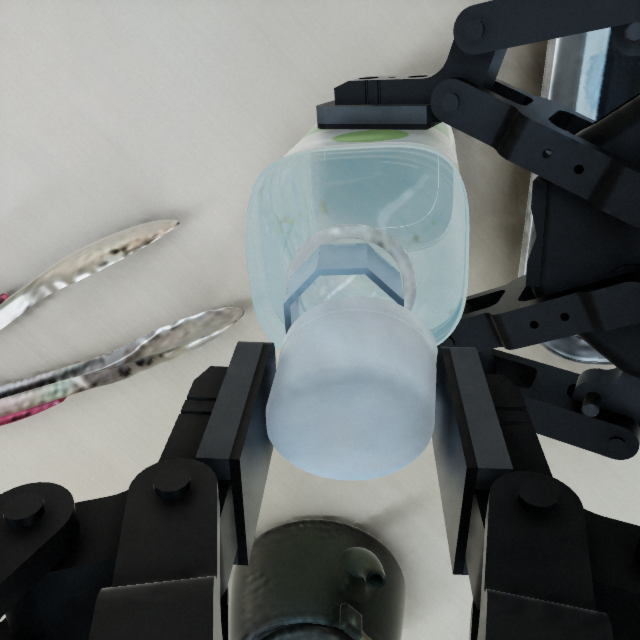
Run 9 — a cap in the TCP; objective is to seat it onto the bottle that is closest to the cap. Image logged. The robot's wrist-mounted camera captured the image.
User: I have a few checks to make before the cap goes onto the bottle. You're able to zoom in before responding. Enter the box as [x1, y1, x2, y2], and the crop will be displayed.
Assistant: [160, 160, 460, 460]
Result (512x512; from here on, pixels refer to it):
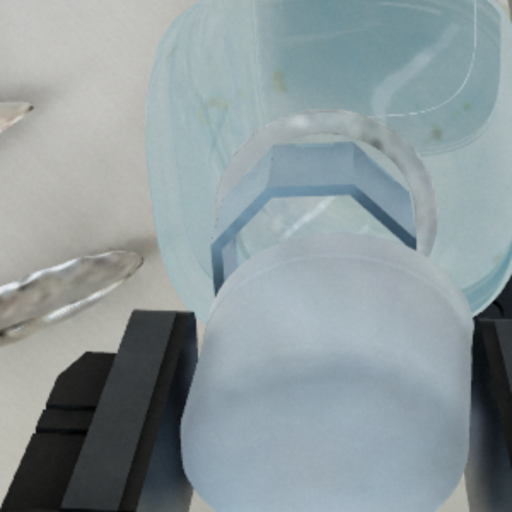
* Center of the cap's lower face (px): [339, 335]
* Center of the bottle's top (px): [315, 281]
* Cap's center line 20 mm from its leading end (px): [337, 462]
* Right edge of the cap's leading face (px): [473, 340]
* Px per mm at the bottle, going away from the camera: 7.2
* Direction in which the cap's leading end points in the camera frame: [0.06, -0.64, 0.77]
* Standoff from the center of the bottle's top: 7.8 mm
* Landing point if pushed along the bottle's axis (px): [339, 307]
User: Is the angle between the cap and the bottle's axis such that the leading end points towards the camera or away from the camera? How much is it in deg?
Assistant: Towards, 15 degrees
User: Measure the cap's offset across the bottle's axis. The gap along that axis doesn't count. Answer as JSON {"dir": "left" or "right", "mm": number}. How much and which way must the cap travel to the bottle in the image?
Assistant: {"dir": "left", "mm": 3.1}
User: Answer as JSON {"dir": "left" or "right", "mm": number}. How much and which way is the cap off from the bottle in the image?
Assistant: {"dir": "right", "mm": 3.1}
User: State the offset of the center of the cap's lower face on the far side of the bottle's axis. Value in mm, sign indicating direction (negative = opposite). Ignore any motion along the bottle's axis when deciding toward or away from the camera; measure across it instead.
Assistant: 3.6
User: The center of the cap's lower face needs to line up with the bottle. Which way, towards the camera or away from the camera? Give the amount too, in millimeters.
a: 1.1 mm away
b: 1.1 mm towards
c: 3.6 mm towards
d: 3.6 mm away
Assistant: c
